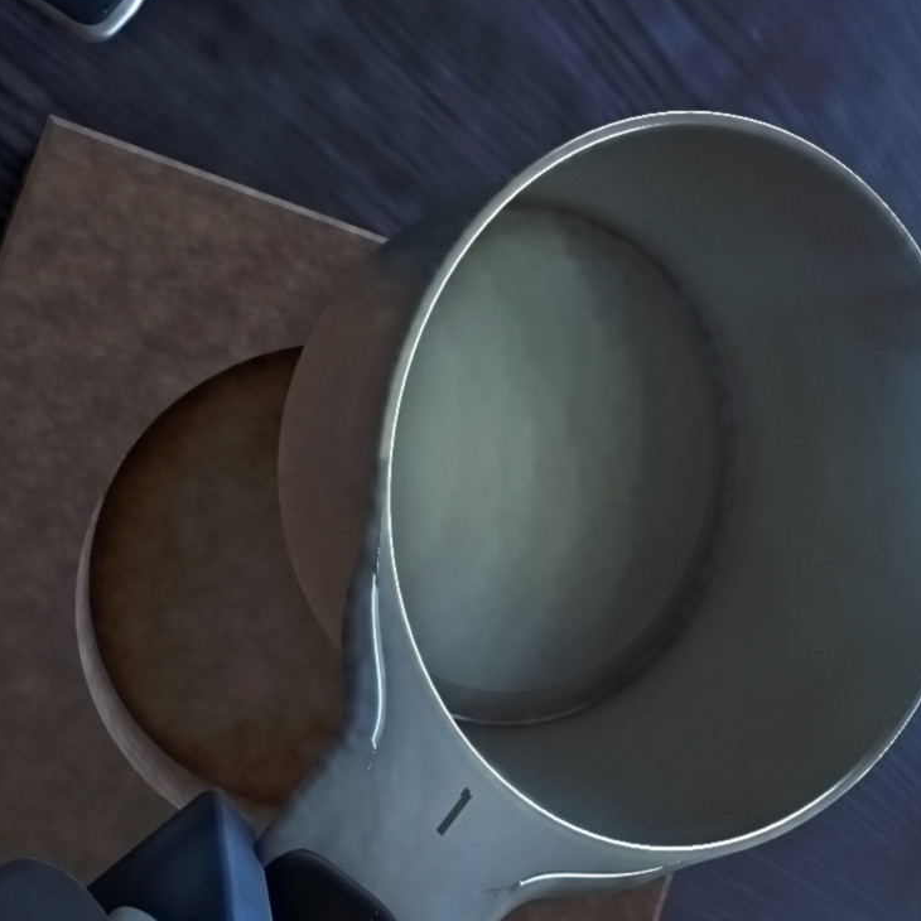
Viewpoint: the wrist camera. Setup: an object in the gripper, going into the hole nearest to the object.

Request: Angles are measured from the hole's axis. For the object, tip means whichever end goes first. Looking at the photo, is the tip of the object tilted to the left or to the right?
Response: To the left.
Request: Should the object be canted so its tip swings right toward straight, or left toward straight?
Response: Right
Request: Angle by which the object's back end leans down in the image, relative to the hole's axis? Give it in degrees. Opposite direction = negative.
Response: -1
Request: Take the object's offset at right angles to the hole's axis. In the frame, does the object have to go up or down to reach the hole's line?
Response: It has to go down in the frame.
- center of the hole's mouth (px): [340, 598]
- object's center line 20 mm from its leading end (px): [600, 470]
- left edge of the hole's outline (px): [75, 607]
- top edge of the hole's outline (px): [340, 342]
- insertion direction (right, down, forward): [-0.19, 0.00, 0.98]
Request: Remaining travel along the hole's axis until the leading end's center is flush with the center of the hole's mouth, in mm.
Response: Can't tell exactly when looking along the axis: about 6 to 29 mm. A side view would help.
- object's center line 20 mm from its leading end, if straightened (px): [561, 473]
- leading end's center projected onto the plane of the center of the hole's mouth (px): [490, 450]
